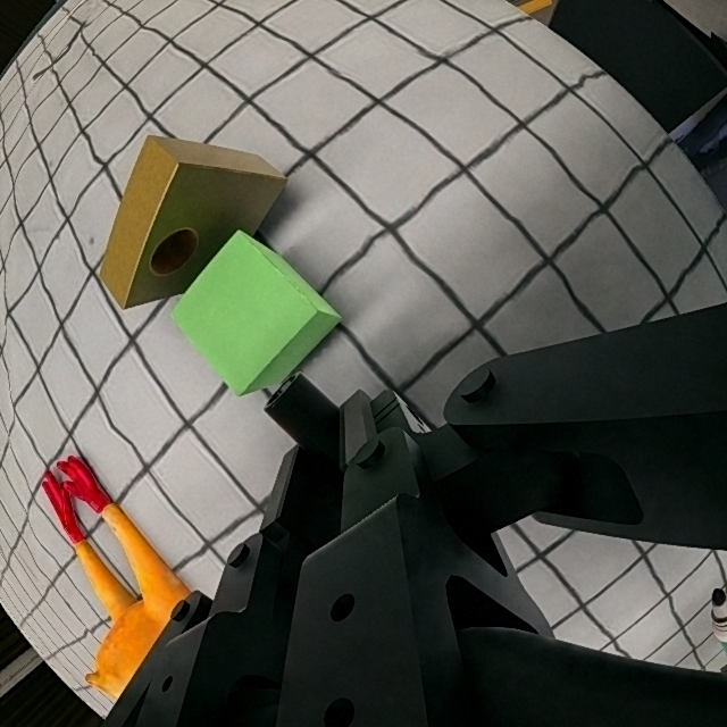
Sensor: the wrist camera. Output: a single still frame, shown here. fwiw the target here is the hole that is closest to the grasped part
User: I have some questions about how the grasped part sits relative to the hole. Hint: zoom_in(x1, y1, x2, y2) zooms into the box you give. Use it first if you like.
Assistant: zoom_in(110, 170, 410, 470)
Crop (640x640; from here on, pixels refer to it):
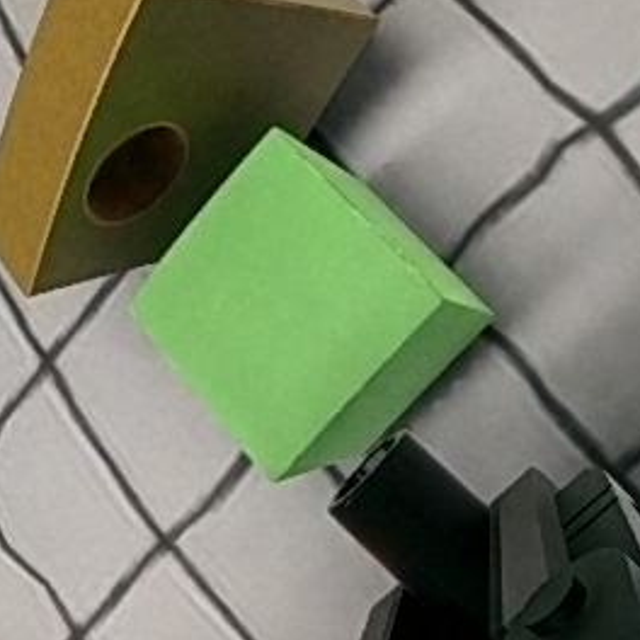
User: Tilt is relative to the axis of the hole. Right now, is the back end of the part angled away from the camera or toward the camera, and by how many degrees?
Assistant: Away from the camera, 15.4 degrees
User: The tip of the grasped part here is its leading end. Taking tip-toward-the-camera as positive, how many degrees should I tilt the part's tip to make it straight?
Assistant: -15.4 degrees
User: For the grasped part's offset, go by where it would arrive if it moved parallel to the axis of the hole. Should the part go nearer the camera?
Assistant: No
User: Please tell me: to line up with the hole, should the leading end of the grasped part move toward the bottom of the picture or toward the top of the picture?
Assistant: up
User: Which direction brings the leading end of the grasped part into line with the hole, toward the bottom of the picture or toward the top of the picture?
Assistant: up
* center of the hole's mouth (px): (137, 175)
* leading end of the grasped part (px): (364, 468)
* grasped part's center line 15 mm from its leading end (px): (454, 554)
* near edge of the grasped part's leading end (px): (369, 474)
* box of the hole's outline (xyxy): [87, 126, 185, 222]
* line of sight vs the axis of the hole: 54.4°
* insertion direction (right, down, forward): [-0.71, -0.70, 0.04]
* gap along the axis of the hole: 54 mm
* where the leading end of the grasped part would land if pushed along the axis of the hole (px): (105, 180)
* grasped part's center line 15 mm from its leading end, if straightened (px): (455, 560)
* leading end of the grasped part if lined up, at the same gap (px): (391, 449)
